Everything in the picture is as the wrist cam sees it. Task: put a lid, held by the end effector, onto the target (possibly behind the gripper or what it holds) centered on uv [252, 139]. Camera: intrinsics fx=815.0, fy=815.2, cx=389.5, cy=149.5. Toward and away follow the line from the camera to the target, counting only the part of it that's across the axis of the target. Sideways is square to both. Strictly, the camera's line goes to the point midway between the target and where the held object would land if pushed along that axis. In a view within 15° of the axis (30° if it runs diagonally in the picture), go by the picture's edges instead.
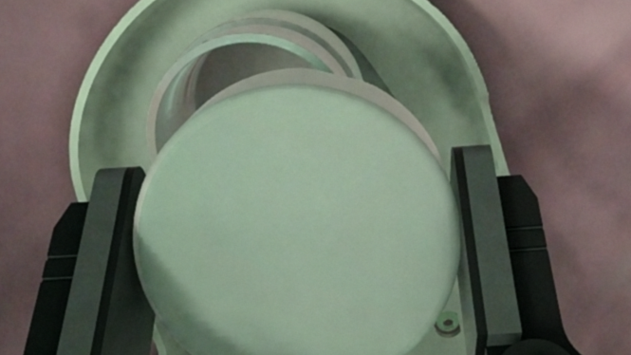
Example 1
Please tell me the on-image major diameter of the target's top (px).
215 px
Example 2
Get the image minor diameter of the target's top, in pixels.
204 px
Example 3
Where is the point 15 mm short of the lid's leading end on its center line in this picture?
(299, 240)
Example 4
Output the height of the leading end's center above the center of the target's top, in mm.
23.0 mm
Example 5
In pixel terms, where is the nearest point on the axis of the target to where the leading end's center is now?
(235, 167)
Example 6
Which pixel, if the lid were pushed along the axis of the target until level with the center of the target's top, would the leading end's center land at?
(313, 178)
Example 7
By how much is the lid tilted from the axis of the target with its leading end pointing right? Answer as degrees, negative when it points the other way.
-0.4
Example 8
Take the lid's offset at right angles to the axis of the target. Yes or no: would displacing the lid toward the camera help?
Yes
